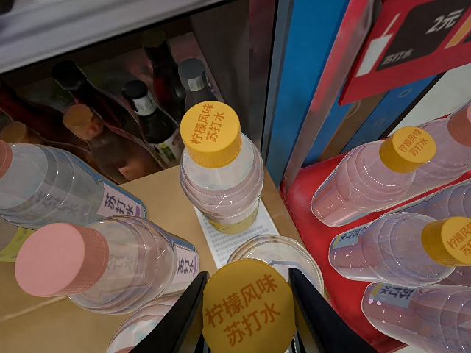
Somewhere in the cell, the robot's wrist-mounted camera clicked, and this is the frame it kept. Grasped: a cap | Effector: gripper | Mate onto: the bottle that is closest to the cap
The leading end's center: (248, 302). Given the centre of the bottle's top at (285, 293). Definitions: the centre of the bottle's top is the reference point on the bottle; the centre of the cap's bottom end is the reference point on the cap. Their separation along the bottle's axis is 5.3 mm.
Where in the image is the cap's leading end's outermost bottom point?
(248, 352)
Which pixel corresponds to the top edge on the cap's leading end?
(247, 257)
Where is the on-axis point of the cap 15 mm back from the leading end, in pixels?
(247, 309)
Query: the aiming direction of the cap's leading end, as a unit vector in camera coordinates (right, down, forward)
[0.06, 0.33, 0.94]
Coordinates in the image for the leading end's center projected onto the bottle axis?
(287, 294)
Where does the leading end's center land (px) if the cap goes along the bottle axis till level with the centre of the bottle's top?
(248, 300)
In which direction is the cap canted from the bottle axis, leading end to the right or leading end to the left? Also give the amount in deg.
Right, 1°
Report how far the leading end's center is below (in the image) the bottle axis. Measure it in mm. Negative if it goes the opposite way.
3
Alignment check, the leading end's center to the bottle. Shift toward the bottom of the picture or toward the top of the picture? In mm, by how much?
Up, 3 mm
